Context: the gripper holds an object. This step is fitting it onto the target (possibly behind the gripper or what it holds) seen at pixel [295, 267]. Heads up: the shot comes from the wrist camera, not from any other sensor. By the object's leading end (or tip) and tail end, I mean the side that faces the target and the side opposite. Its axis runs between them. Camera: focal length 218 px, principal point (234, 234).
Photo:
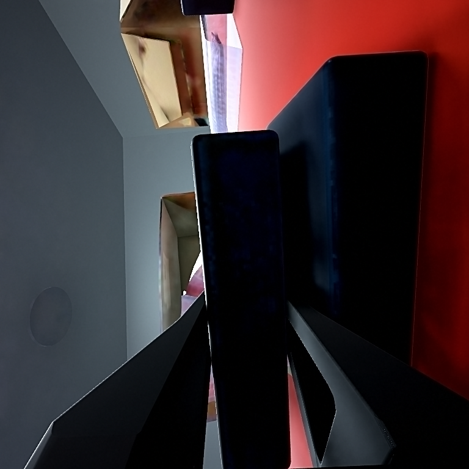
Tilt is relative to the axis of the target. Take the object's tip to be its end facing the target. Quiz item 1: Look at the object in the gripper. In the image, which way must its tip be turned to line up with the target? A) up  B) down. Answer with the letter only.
A
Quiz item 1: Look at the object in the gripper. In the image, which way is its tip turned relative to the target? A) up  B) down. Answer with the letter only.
B
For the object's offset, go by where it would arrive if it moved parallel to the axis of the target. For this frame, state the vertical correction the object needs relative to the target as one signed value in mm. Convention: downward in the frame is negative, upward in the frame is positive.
+9 mm
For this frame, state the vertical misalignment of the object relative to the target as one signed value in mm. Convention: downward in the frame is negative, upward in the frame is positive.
-9 mm
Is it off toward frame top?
No
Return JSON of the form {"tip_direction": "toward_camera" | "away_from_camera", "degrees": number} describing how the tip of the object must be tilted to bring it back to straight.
{"tip_direction": "away_from_camera", "degrees": 4}
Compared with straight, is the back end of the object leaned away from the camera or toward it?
Away from the camera
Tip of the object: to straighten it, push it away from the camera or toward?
Away
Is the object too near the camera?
No
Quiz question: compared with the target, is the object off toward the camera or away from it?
Away from it
